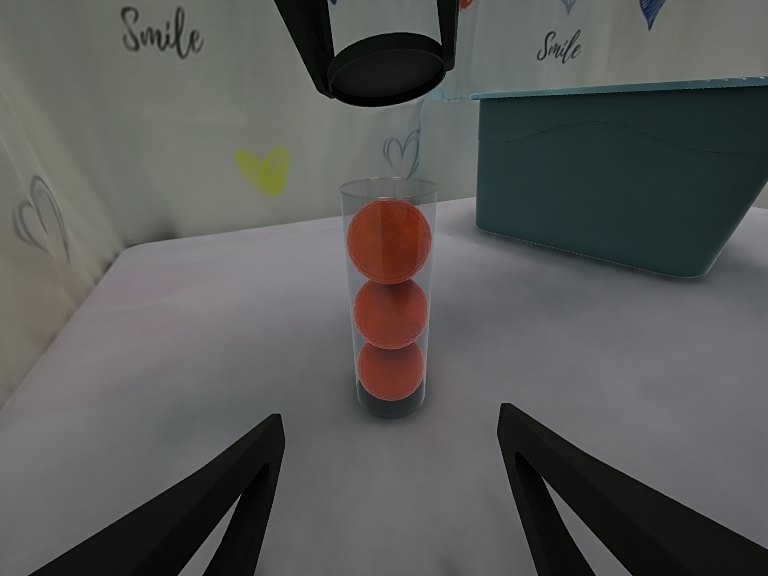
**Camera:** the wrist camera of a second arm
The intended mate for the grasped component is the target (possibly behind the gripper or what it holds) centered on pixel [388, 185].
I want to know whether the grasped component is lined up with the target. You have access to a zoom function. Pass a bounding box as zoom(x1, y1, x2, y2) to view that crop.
zoom(310, 0, 520, 210)
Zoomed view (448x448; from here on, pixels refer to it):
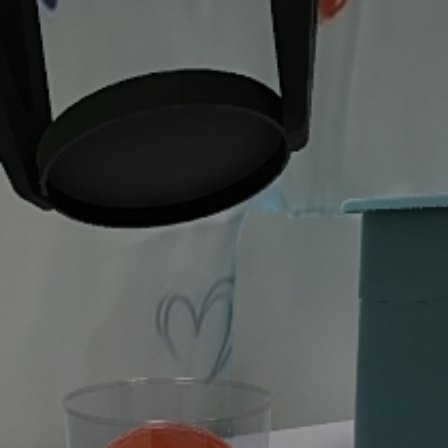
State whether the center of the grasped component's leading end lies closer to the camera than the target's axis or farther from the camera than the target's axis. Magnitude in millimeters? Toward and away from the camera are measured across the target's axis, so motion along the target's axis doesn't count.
Unclear from this view: somewhere between 3 mm closer and 7 mm farther. I'd look again from closer, or from another side.
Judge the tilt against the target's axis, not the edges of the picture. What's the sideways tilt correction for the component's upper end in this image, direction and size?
Right, 6°
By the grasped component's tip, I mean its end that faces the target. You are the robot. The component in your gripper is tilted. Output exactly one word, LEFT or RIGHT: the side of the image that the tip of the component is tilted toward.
RIGHT
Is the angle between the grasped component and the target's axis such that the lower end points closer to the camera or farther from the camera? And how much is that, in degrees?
Closer, 19°
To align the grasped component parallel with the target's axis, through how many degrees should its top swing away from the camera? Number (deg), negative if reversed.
-19
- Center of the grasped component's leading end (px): [165, 177]
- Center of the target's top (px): [167, 396]
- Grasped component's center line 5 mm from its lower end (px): [162, 148]
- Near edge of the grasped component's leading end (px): [158, 107]
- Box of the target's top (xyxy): [61, 376, 274, 421]
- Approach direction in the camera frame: [0.02, 0.87, 0.49]
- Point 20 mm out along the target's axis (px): [166, 295]
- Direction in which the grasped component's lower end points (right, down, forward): [0.13, 0.98, 0.17]
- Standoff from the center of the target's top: 40 mm
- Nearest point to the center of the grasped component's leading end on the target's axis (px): [164, 177]
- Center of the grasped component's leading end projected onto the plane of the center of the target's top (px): [168, 396]
